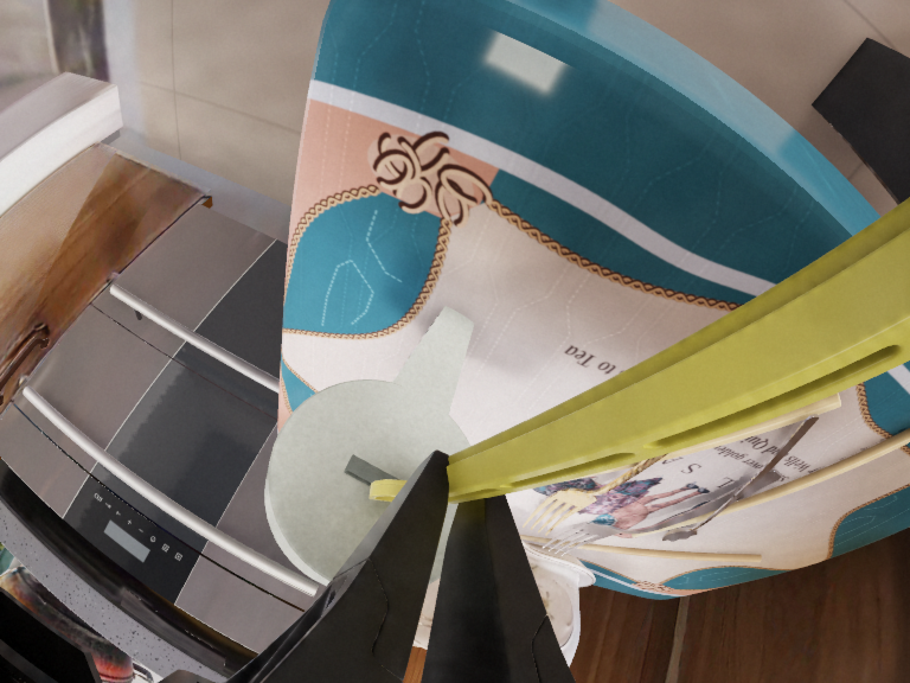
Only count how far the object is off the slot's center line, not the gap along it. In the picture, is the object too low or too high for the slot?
It's too low in the picture.
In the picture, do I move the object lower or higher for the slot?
Move it higher in the picture.
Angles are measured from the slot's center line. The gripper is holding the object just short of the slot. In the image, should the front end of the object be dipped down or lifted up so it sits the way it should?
down
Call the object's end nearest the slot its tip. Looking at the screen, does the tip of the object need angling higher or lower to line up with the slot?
Lower
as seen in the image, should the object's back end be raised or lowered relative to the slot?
it should be raised.
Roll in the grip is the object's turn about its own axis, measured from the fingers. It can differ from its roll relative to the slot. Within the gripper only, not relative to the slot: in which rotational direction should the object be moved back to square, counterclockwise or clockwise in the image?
Clockwise
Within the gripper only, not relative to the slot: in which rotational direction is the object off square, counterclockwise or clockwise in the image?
Counterclockwise
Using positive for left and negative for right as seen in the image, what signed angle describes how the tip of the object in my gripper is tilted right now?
-2°
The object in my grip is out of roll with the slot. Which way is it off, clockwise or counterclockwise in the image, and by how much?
Counterclockwise, by 18°.
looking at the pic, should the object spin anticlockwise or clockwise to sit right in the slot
clockwise
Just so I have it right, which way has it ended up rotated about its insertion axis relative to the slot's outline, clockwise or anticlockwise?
Anticlockwise
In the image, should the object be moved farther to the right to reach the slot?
No
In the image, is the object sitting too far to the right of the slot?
Yes
